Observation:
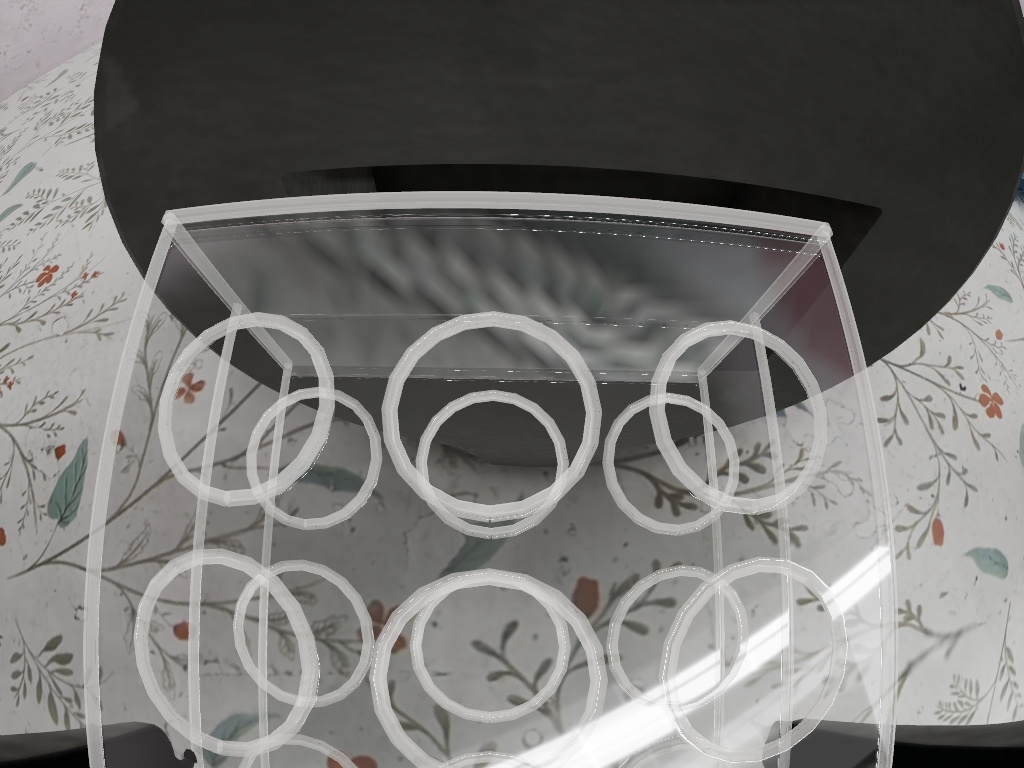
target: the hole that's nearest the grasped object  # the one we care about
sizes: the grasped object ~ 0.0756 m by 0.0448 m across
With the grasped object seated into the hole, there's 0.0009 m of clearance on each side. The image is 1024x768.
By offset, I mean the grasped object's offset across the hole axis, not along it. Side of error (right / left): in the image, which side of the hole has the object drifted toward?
Left
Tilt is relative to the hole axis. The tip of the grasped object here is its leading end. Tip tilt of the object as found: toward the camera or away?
As found, the tip is tilted 6° toward the camera.
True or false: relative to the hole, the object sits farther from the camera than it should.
False
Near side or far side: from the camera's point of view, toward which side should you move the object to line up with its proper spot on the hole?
Far side
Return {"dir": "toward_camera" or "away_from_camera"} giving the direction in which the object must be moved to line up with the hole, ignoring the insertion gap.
{"dir": "away_from_camera"}
